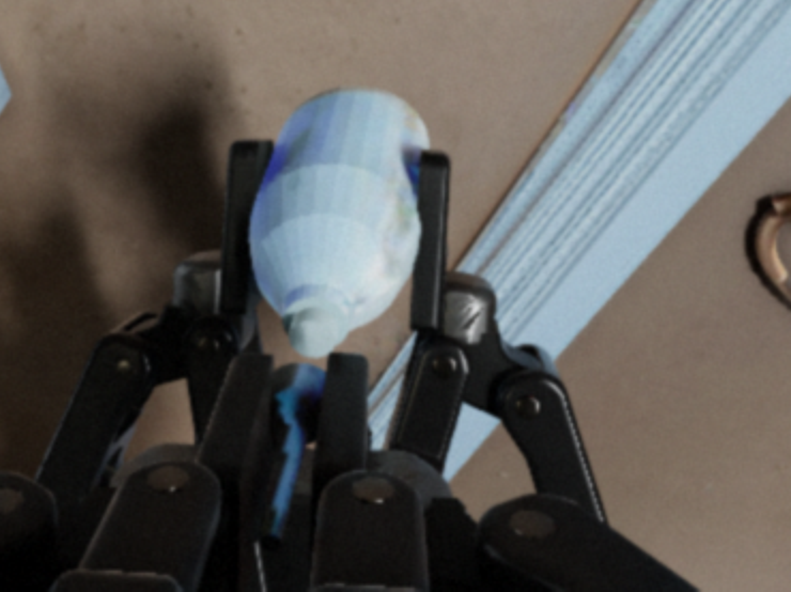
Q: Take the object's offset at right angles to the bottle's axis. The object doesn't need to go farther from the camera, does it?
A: Yes, it does.

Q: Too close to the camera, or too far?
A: Too close.

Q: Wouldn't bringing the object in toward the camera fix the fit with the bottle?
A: No

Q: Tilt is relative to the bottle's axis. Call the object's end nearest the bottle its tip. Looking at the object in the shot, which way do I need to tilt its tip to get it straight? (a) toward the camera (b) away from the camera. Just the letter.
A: a
